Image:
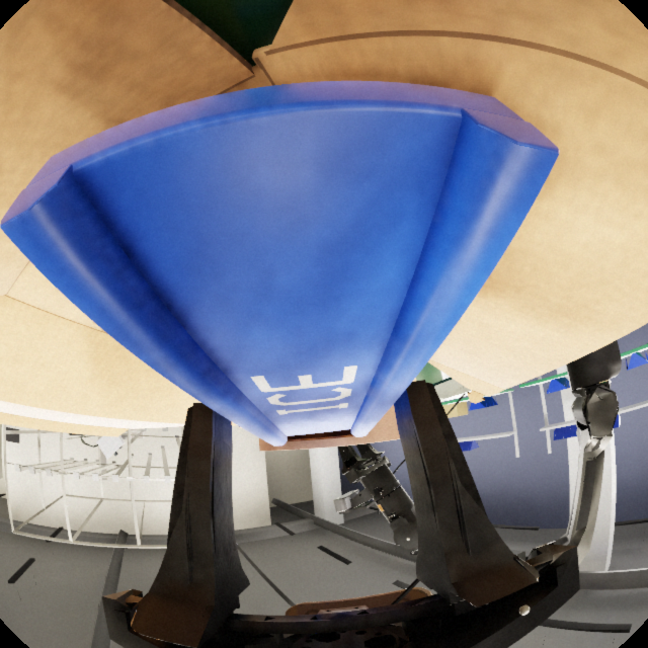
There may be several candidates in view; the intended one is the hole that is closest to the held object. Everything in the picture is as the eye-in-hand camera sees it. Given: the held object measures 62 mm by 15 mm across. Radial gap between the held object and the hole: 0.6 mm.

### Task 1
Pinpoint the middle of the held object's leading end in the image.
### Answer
x=318, y=431
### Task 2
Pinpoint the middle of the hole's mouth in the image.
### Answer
x=321, y=427
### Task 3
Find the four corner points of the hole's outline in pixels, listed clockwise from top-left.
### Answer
x=274, y=418, x=366, y=411, x=368, y=434, x=275, y=442
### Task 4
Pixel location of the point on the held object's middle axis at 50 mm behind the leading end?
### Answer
x=315, y=416
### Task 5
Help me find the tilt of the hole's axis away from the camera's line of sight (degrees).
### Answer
0.3°
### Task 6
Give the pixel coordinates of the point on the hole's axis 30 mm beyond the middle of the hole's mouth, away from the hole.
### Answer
x=321, y=427
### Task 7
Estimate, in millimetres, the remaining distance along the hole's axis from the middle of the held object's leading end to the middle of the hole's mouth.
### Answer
Unclear from nearly end-on: probably 0 to 10 mm. A look from the side would settle it.
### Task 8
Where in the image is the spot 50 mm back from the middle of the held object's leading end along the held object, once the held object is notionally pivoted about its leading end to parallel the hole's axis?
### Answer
x=318, y=432
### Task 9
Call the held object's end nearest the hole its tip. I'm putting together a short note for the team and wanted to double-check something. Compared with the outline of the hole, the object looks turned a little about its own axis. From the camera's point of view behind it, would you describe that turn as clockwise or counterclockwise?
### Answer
Counterclockwise
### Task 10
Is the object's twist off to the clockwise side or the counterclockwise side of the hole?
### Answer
counterclockwise
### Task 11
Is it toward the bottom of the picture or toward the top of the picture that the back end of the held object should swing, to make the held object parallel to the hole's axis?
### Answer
Down
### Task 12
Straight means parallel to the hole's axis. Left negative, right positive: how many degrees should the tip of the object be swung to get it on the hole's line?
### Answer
-1.8°
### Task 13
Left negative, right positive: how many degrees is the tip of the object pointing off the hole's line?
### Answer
1.8°
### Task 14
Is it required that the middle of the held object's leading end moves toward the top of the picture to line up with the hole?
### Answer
Yes
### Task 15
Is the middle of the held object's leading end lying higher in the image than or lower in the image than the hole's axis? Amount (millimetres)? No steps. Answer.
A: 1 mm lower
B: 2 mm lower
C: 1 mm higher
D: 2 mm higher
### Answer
B
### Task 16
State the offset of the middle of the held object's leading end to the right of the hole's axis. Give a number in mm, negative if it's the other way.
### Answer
-2
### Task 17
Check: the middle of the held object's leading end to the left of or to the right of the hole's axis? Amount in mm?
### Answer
Left, 2 mm
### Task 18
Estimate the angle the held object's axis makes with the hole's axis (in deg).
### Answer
9.2°
